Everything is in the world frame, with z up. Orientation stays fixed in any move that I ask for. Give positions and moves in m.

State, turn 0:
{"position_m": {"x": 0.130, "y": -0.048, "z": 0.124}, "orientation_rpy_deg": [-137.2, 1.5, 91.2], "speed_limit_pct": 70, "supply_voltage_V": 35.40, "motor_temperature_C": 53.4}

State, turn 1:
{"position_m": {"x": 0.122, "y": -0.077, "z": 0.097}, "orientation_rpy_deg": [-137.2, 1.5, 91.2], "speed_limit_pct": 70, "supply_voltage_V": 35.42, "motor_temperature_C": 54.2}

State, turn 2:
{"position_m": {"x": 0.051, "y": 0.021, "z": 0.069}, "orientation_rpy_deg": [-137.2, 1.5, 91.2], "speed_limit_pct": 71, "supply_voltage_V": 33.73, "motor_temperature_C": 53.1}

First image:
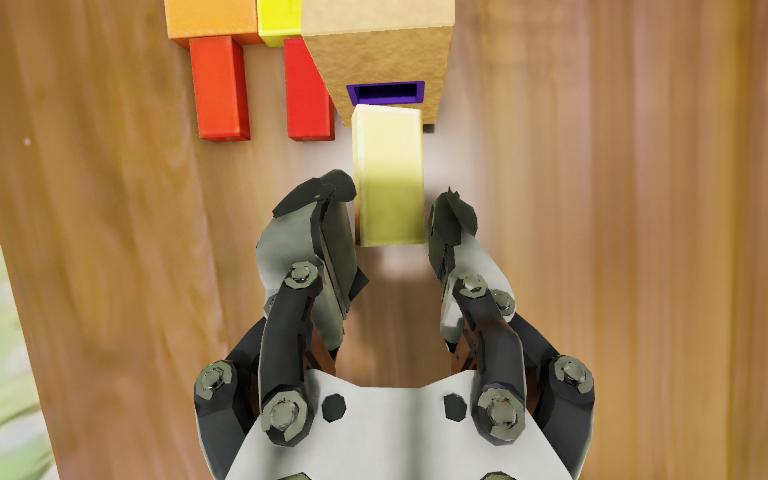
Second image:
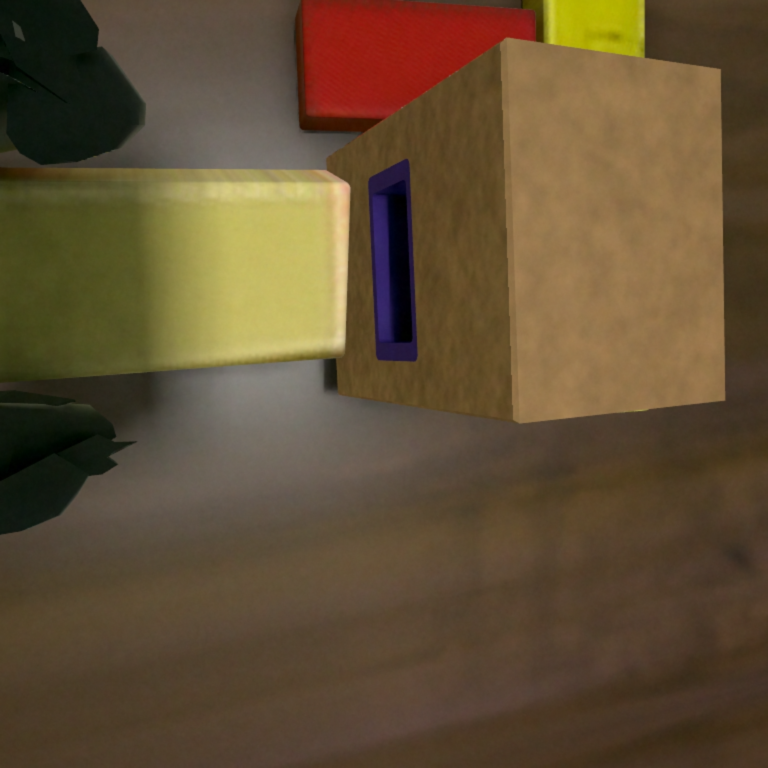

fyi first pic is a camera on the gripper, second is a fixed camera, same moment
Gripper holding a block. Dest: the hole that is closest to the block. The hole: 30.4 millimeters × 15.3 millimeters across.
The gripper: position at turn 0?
{"x": 0.130, "y": -0.048, "z": 0.124}

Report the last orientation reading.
[-137.2, 1.5, 91.2]

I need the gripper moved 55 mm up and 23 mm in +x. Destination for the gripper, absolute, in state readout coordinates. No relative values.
{"x": 0.074, "y": 0.021, "z": 0.124}
